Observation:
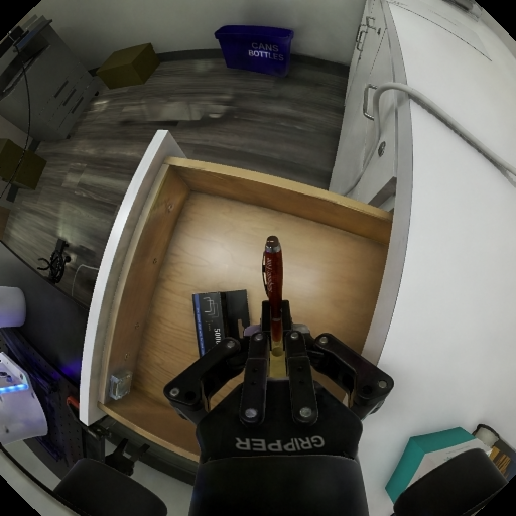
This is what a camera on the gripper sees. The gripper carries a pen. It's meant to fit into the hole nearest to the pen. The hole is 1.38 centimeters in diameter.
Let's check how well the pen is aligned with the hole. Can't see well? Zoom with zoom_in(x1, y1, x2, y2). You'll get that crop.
zoom_in(230, 280, 340, 390)
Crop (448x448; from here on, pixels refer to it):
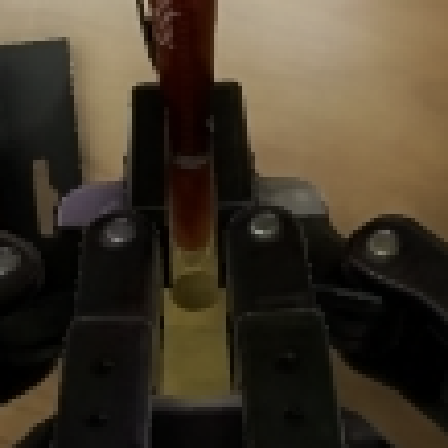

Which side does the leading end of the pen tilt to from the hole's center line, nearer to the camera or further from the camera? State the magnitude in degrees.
14° further

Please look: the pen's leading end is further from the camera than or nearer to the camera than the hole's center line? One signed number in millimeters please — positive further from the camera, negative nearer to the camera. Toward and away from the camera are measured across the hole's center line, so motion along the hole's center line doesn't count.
2.0
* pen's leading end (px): [193, 263]
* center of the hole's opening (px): [195, 291]
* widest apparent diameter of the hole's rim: 52 px
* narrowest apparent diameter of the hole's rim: 39 px
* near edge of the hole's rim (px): [196, 311]
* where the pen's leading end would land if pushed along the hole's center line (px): [194, 285]
